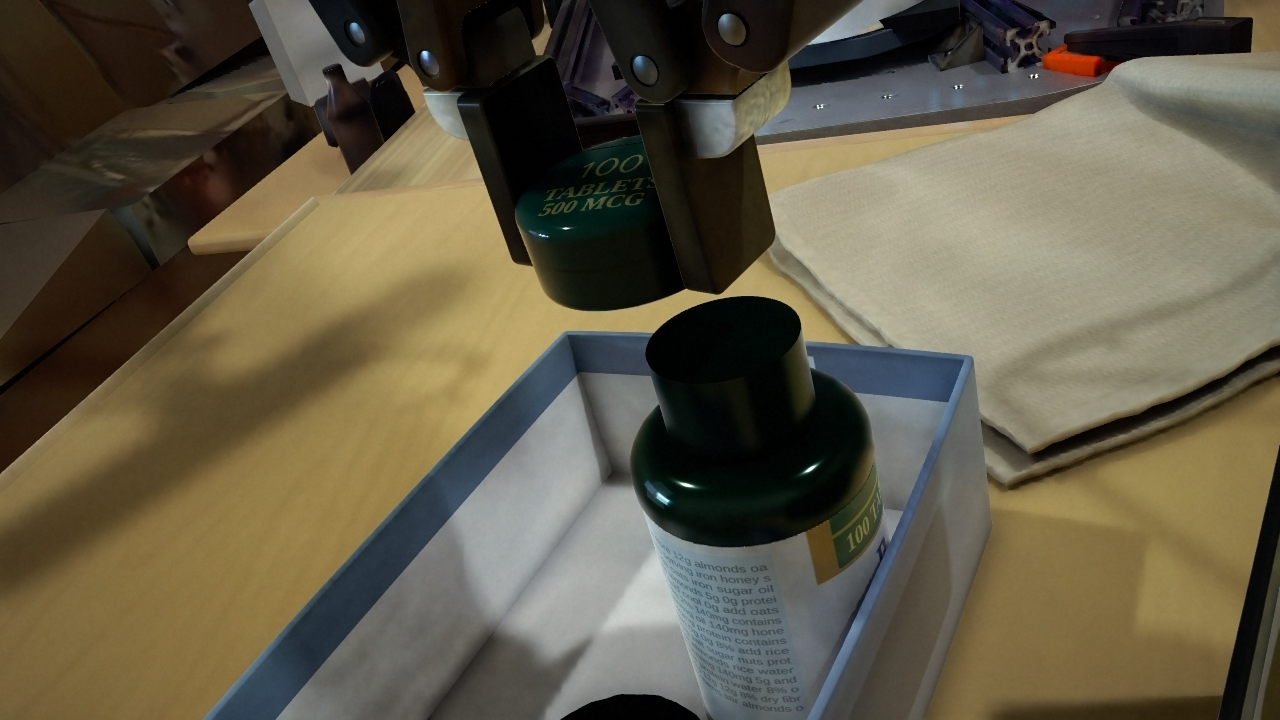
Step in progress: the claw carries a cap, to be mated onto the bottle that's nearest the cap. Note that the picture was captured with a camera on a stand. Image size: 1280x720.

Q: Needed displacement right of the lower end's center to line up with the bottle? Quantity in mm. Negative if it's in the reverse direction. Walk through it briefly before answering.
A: Lower end at (638, 257), bottle at (722, 337)
Gap along the axis ≈ 16.4 mm
Pushed straight on, it lands at (657, 327)
Its miss has a component of 59.9 px left
Scale that way ≈ 5.02 px/mm
Offset = 59.9 / 5.02 = 11.9 mm
So: 11.9
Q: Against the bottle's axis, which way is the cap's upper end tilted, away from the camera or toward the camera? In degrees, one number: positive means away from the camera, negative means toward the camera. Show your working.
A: If it were straight, the cap would be seen about 64° from end-on
It's seen about 63° from end-on
Its upper end leans 64 - 63 = 1° toward the camera, so its lower end points away from the camera
So: -1
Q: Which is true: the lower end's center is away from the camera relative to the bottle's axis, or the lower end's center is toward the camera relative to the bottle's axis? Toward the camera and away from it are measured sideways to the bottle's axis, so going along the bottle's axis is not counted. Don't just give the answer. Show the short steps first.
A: Lower end at (638, 257), bottle at (722, 337)
Gap along the axis ≈ 16.4 mm
Pushed straight on, it lands at (657, 327)
Its miss has a component of 25.7 px away from the camera
Scale that way ≈ 2.52 px/mm
Offset = 25.7 / 2.52 = 10.2 mm
So: away
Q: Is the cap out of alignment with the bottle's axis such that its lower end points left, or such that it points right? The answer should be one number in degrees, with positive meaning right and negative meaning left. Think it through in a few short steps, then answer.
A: Lower end at (638, 257)
10 mm back along its center line: (624, 212)
If it were straight, that would be at (625, 212)
The difference has a component of 1.4 px left
At about 5.22 px/mm, that's 1.4 / 5.22 = 0.3 mm
Its upper end leans asin(0.3 / 10) = 2° that way, so its lower end points right
So: 2
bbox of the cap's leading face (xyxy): [542, 208, 736, 313]
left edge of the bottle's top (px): (644, 357)
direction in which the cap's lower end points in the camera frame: [0.27, 0.81, 0.52]
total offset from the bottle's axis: 15.7 mm
